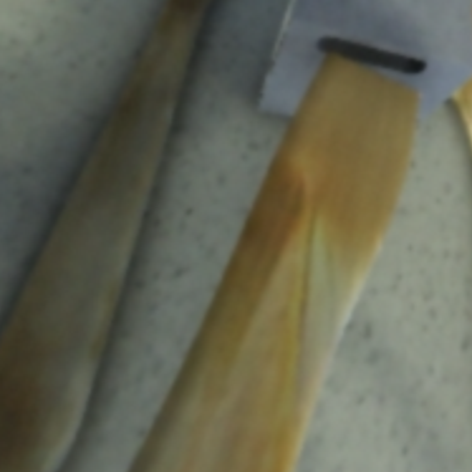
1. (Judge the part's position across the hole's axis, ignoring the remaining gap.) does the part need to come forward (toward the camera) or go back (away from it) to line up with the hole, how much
forward, 2.9 mm
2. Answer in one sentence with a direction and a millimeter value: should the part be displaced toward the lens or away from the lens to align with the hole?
It should be displaced 2.9 mm toward the lens.
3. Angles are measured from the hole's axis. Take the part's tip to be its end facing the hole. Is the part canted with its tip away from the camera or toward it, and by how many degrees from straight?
Tip away from the camera, 24°
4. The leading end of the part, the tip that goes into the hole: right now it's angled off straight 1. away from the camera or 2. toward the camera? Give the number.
1
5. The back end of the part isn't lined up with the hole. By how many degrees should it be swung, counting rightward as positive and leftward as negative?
+6°
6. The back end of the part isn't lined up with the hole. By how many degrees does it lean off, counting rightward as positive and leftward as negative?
-6°
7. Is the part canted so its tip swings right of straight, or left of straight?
Right
